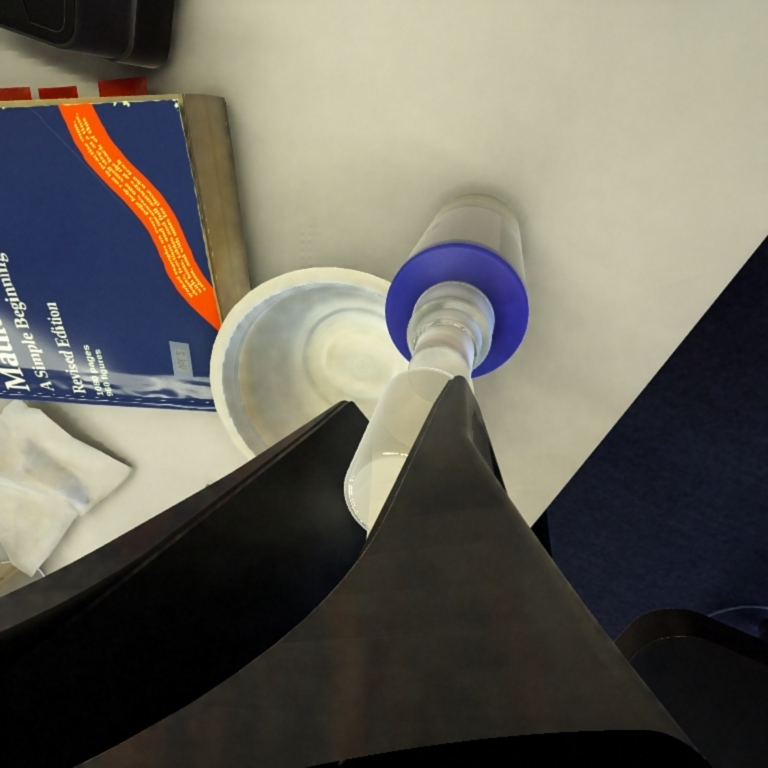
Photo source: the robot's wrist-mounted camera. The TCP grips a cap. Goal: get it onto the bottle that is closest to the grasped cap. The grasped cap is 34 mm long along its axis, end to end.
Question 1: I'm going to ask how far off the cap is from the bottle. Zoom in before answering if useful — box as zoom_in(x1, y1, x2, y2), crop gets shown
zoom_in(310, 290, 500, 480)
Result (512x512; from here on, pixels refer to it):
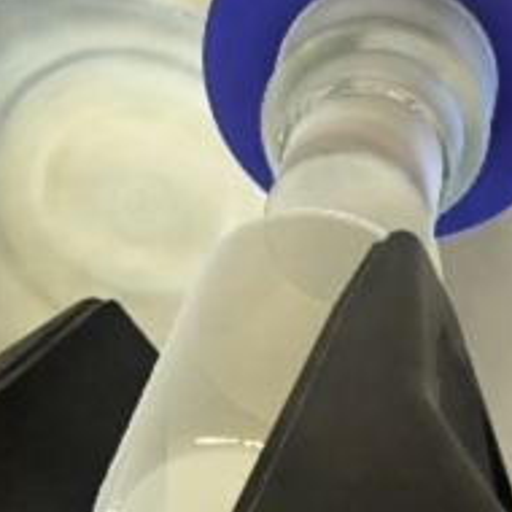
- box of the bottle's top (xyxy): [260, 153, 431, 309]
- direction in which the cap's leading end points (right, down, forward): [0.21, -0.43, 0.88]
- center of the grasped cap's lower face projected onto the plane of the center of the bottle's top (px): [343, 214]
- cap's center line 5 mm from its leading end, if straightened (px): [306, 353]
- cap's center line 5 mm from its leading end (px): [306, 353]
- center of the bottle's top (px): [345, 233]
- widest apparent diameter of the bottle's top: 173 px
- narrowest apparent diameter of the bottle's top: 154 px
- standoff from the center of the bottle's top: 23 mm
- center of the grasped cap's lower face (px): [314, 324]

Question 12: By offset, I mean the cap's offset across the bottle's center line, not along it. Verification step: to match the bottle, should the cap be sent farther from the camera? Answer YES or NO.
YES

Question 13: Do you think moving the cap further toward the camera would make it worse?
Yes

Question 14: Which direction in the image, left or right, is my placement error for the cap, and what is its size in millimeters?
Left, 1 mm

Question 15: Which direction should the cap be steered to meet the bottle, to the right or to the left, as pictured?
It should be steered to the right.
